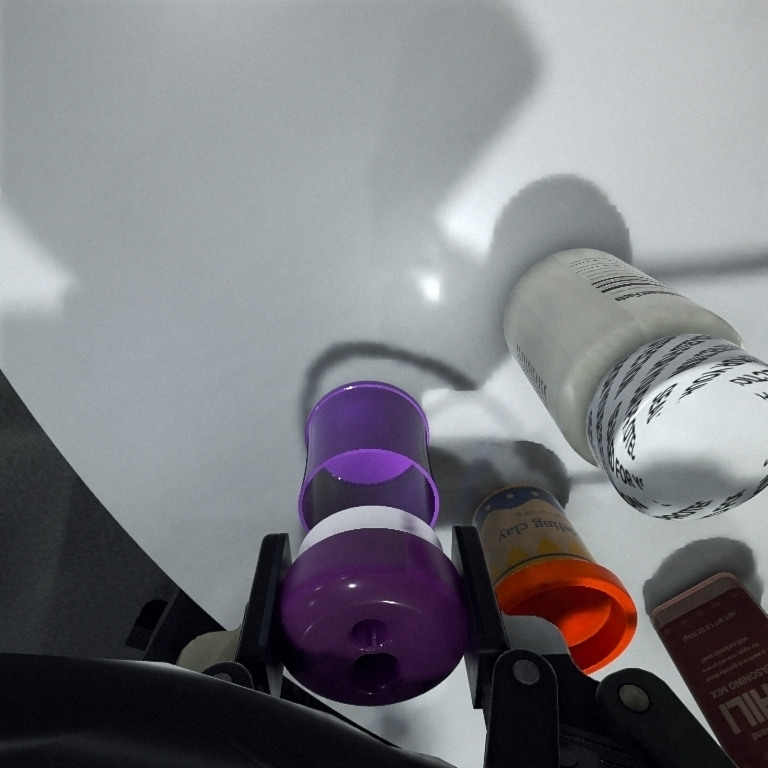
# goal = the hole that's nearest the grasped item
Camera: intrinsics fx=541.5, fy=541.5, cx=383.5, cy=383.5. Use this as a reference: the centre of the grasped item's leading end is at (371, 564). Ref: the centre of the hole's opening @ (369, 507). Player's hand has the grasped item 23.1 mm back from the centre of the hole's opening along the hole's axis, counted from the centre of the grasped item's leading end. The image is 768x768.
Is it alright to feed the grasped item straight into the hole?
Yes. It's lined up and straight, so guide it straight in.
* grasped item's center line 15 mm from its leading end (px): (372, 609)
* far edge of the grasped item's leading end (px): (372, 617)
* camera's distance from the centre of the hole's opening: 17.2 cm
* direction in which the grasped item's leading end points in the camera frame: [-0.04, -0.43, 0.90]
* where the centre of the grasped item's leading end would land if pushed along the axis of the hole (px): (369, 509)
